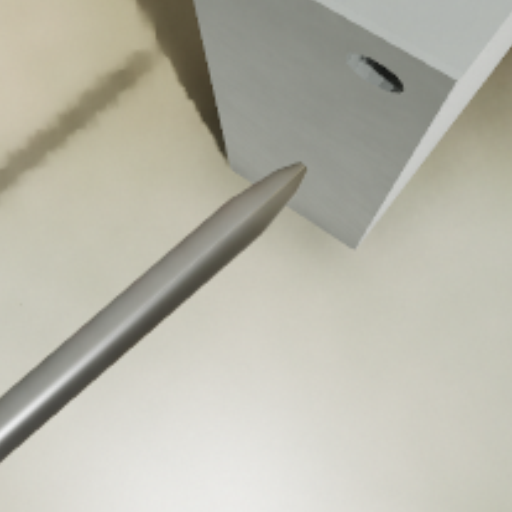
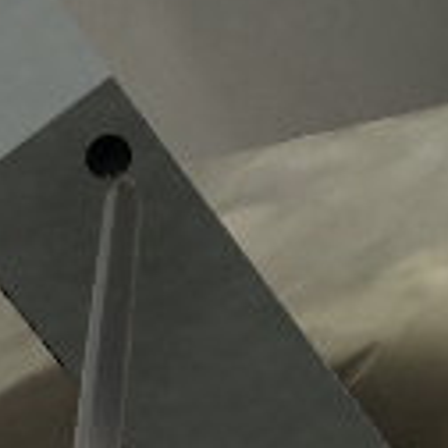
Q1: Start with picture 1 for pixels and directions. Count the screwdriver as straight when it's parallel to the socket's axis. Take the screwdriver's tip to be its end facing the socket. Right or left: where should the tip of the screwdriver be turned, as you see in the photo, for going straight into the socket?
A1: left
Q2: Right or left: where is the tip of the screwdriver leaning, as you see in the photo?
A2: right
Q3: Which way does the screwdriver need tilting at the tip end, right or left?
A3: Left
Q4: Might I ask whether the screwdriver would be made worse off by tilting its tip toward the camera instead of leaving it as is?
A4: No
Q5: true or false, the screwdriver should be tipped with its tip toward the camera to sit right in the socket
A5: true
